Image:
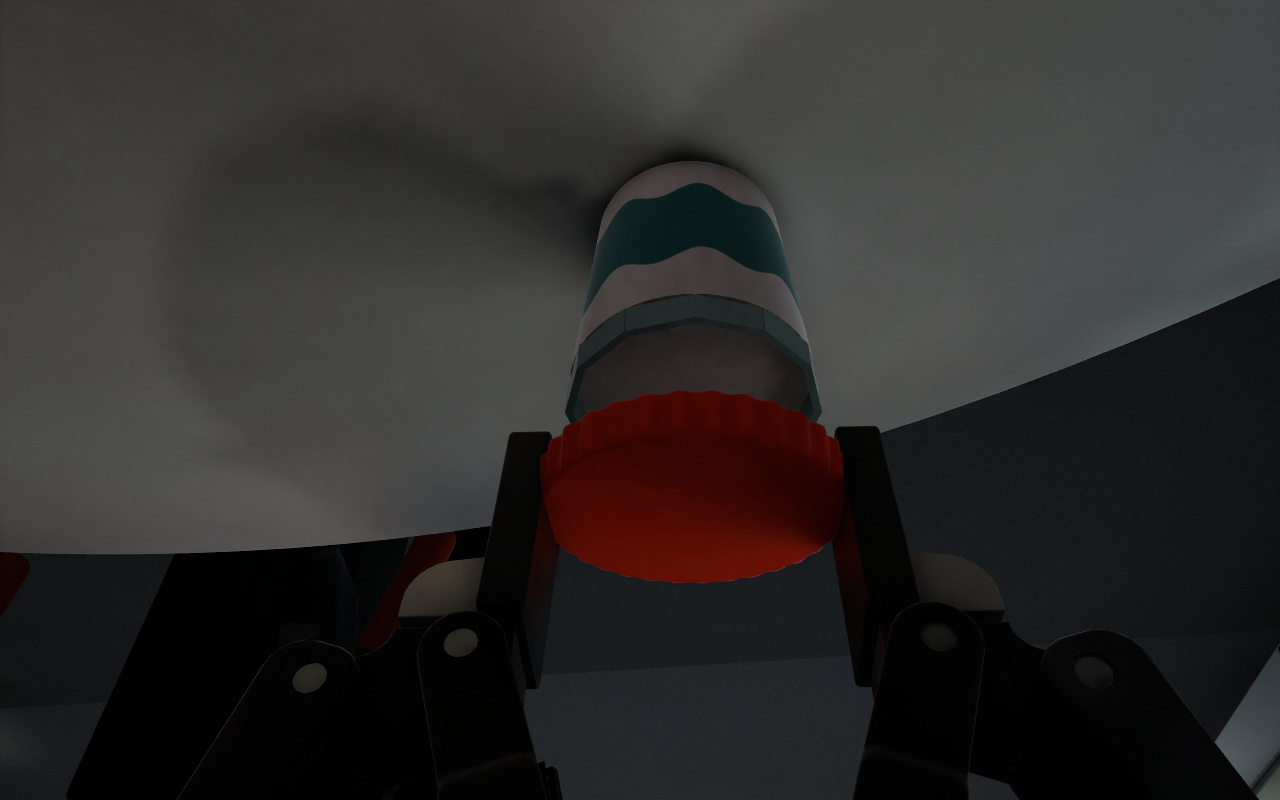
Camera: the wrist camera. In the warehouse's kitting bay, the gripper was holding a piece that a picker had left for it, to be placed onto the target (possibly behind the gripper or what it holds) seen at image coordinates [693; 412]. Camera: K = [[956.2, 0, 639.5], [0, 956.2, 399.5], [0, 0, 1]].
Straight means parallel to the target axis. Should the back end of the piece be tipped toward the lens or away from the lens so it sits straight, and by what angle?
Toward the lens, 7°
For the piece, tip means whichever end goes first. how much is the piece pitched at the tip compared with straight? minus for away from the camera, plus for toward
+7°
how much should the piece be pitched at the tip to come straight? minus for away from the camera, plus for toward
-7°
